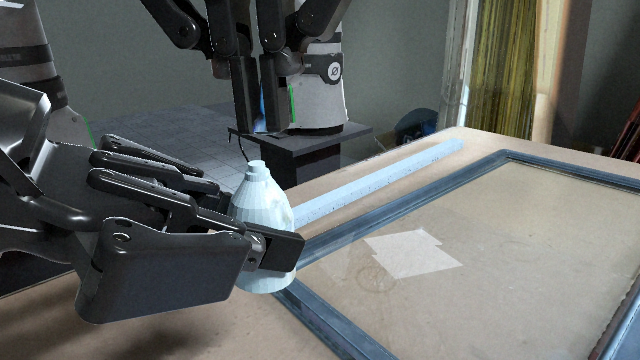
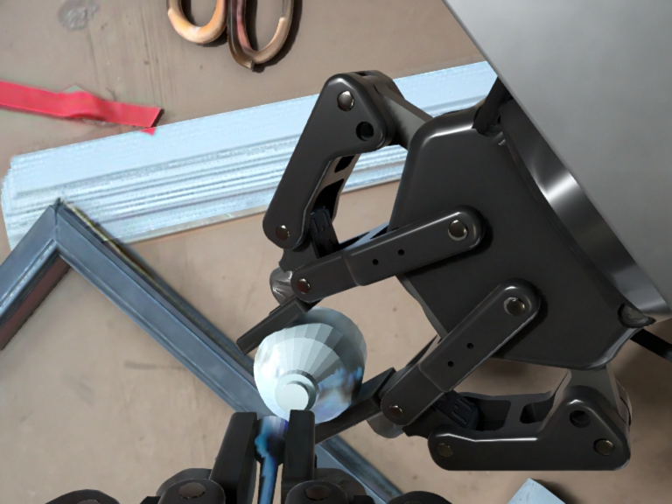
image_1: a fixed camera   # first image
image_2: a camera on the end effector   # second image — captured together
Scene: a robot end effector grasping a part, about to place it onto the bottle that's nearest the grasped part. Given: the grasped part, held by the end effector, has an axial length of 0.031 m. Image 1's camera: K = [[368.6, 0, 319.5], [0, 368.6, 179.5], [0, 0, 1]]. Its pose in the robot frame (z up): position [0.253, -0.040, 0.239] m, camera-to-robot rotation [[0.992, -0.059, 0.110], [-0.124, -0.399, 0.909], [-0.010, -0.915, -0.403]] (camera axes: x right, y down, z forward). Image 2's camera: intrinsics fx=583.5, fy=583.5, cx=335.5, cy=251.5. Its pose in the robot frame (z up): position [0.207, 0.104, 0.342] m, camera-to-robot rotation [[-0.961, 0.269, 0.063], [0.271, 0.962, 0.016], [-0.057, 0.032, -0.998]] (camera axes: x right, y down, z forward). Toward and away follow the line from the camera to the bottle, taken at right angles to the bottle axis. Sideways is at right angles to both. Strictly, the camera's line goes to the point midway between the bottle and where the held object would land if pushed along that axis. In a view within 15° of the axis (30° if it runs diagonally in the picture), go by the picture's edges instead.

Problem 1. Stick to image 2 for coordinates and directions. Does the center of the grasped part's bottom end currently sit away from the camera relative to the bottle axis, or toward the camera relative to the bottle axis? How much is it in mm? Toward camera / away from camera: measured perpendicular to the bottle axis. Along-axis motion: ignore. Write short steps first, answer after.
Image 2: leading end at (273, 434), bottle at (293, 398)
Image 1: leading end at (264, 132), bottle at (256, 163)
Let g be the gap along the axis, d the offset away from image 2's camera, and s the offset to the right in image 2
s ≈ -0.9 mm
In image 2 it looks 10.9 mm out along the axis: 0.3 g + 0.95 d + 0.01 s = 10.9
In image 1 it looks 15.5 mm out along the axis: 0.94 g + 0.25 d + 0.25 s = 15.5
Solving: g = 14.9 mm, d = 6.8 mm
=> Away, 6.8 mm
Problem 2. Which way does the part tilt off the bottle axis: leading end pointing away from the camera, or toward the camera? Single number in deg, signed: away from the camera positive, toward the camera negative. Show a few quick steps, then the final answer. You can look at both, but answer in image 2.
Leading end at (273, 434)
20 mm back along its center line: (264, 493)
If it were straight, that would be at (259, 462)
The difference has a component of 28.5 px away from the camera
At about 4.03 px/mm, that's 28.5 / 4.03 = 7.1 mm
Its tail end leans asin(7.1 / 20) = 21° that way, so its leading end points toward the camera
=> -21
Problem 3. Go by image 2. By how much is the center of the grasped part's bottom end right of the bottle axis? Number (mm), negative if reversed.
-0.9
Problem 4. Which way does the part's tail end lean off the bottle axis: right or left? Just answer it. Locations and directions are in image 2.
Right
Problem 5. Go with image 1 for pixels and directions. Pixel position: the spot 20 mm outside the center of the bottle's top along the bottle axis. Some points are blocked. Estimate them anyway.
(253, 126)
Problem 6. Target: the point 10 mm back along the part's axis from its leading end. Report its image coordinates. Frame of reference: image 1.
(264, 113)
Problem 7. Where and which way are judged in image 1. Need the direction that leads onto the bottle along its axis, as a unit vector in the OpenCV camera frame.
[0.01, 0.92, 0.40]
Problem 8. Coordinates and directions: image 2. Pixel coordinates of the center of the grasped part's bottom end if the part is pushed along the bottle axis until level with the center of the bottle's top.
(281, 417)
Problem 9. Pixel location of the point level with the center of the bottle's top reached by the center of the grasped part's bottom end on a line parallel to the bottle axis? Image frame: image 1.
(266, 159)
